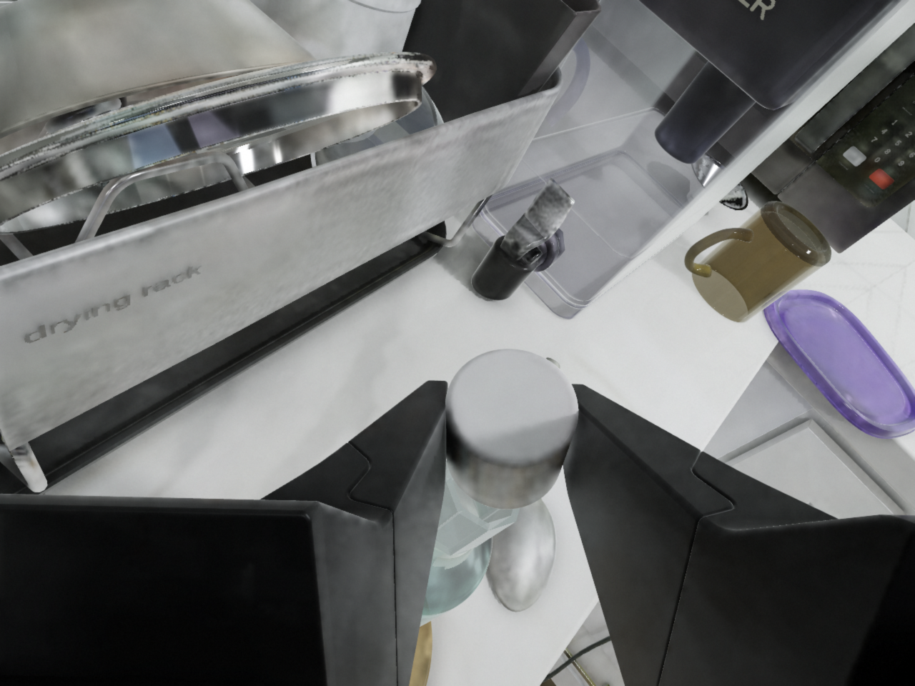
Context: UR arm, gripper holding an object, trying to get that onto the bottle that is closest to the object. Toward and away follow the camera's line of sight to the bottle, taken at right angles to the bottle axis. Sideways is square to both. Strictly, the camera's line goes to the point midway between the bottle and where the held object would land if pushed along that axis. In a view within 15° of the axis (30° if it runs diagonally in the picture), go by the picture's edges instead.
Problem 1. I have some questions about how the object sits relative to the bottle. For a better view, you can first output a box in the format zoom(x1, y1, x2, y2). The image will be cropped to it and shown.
zoom(400, 370, 660, 630)
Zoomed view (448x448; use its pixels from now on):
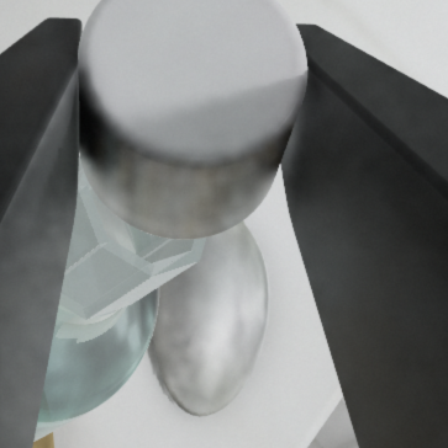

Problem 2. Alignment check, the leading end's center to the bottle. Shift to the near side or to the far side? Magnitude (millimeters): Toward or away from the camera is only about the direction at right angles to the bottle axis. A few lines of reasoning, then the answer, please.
Leading end at (178, 141), bottle at (148, 199)
Gap along the axis ≈ 6.7 mm
Pushed straight on, it lands at (151, 164)
Its miss has a component of 23.5 px to the far side
Scale that way ≈ 6.74 px/mm
Offset = 23.5 / 6.74 = 3.5 mm
=> 3.5 mm to the near side

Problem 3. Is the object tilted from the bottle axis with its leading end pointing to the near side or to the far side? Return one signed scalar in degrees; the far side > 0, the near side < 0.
22

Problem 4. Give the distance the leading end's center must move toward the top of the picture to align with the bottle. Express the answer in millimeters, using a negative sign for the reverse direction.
-2.9

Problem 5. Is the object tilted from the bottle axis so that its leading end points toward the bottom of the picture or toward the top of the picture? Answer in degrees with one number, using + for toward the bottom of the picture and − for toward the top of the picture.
15

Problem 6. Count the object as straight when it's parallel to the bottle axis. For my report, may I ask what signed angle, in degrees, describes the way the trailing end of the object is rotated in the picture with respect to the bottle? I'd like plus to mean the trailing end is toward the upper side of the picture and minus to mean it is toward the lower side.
+15°
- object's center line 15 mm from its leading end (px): (188, 82)
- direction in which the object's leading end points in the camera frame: [0.00, 0.57, 0.82]
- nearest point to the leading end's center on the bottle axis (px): (176, 177)
